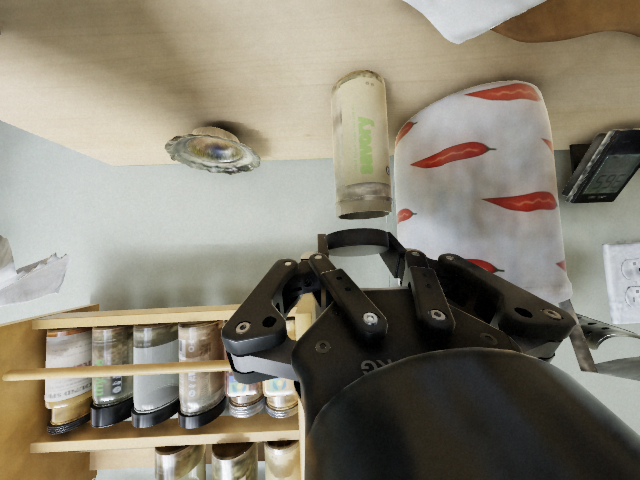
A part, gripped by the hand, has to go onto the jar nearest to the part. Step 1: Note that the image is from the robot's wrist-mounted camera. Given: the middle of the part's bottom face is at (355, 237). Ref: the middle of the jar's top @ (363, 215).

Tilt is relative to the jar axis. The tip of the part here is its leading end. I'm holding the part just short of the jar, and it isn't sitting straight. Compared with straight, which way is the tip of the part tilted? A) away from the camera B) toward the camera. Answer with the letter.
A
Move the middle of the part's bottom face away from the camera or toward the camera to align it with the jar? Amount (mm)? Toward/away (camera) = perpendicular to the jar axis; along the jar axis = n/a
Unclear from this view: probably between 0.0 mm and 22.0 mm away. I'd look again from closer, or from another side.
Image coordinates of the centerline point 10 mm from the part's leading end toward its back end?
(355, 249)
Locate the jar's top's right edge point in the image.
(391, 213)
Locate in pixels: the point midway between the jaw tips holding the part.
(352, 242)
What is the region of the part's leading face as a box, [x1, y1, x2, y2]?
[323, 227, 387, 244]
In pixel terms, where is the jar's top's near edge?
(363, 210)
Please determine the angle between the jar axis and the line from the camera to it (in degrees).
81.3°
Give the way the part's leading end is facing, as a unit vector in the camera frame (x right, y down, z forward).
[-0.03, -0.97, 0.24]
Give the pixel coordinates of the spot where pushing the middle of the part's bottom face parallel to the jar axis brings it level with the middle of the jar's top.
(353, 215)
